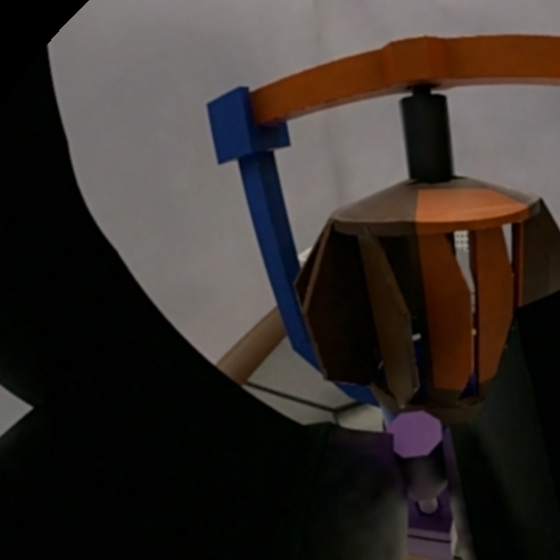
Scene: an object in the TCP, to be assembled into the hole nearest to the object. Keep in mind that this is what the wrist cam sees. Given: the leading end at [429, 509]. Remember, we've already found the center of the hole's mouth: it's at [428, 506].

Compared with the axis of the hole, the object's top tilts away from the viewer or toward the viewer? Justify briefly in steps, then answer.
Leading end at [429, 509]
30 mm back along its center line: [421, 470]
If it were straight, that would be at [421, 464]
The difference has a component of 6.2 px toward the viewer
At about 2.75 px/mm, that's 6.2 / 2.75 = 2.3 mm
Its top leans asin(2.3 / 30) = 4° that way, so its leading end points away from the viewer
Final answer: toward

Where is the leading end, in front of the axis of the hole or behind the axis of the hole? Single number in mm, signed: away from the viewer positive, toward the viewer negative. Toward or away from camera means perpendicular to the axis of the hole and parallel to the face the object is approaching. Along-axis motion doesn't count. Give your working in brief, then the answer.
Leading end at [429, 509], hole at [428, 506]
Gap along the axis ≈ 1.7 mm
Pushed straight in, it lands at [429, 511]
Its miss has a component of 5.5 px toward the viewer
Scale that way ≈ 2.31 px/mm
Offset = 5.5 / 2.31 = 2.4 mm
Final answer: -2.4

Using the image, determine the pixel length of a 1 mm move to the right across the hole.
2.7

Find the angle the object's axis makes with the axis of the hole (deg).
4
